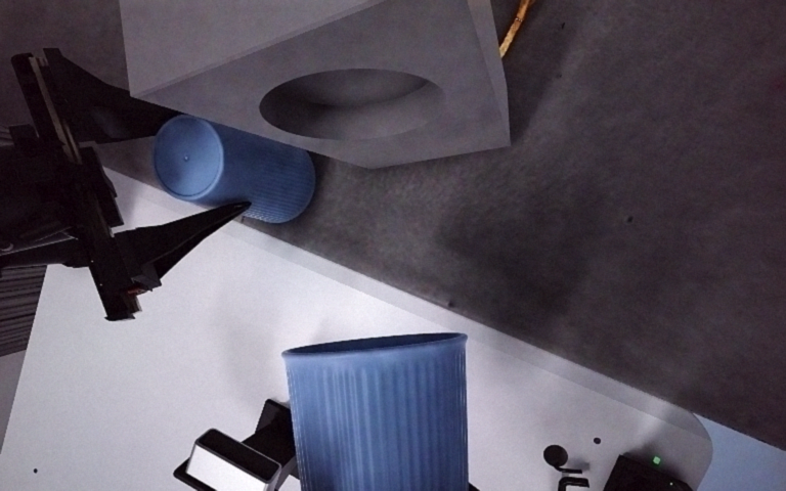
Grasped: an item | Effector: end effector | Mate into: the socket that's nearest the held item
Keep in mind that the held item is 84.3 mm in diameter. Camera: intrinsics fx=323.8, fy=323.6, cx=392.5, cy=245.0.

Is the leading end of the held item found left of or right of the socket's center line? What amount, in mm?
0 mm
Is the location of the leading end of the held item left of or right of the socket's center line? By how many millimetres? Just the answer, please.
0 mm
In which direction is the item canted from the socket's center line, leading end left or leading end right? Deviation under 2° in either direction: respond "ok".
ok
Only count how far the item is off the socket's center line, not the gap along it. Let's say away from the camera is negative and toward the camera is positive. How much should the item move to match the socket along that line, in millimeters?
-9 mm
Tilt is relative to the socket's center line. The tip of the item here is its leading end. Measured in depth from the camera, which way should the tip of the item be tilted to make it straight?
Toward the camera
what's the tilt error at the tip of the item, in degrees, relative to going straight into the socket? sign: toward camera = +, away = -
-15°
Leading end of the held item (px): (376, 341)
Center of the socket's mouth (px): (356, 113)
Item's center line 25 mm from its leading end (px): (380, 398)
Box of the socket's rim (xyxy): [259, 68, 447, 139]
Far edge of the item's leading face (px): (375, 336)
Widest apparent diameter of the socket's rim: 188 px
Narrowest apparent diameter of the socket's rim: 71 px
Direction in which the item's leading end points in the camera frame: [-0.09, -0.97, 0.22]
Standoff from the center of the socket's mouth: 108 mm
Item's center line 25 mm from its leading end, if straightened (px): (380, 392)
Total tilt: 16°
